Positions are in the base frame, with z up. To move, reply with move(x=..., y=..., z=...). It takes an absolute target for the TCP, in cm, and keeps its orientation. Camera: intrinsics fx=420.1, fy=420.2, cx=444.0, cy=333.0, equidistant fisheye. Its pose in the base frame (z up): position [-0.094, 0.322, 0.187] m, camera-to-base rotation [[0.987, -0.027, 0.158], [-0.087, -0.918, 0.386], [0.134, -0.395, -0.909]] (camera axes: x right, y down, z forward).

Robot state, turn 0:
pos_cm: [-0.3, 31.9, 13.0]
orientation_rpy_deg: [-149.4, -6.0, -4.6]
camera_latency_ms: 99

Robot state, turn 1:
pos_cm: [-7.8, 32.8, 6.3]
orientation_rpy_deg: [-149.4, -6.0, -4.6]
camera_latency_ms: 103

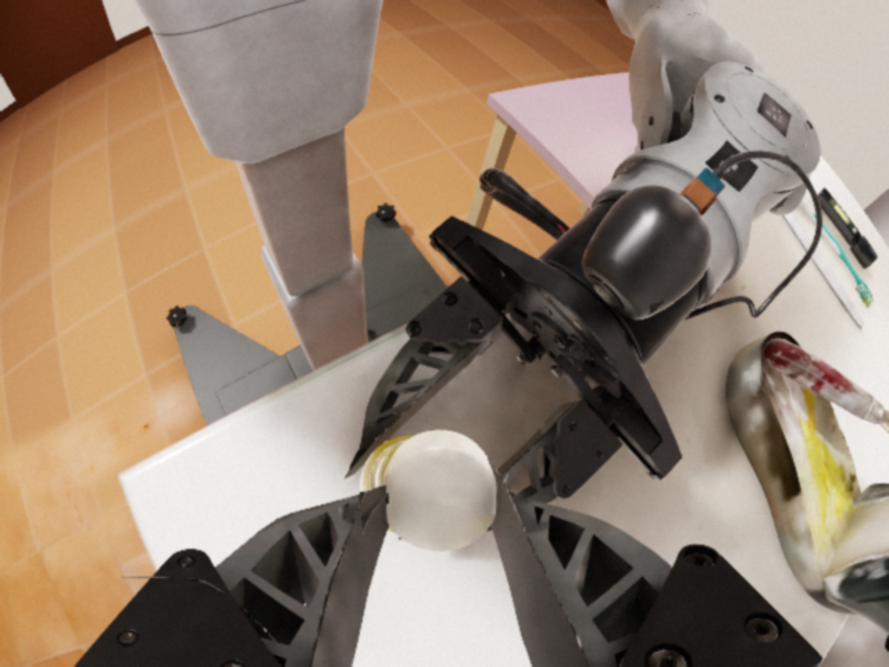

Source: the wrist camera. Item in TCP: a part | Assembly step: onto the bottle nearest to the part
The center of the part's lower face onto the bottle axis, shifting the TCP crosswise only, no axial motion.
move(x=-8.3, y=32.8, z=6.3)

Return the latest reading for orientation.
[-149.4, -6.0, -4.6]

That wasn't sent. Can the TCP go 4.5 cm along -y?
move(x=-7.8, y=28.3, z=6.3)
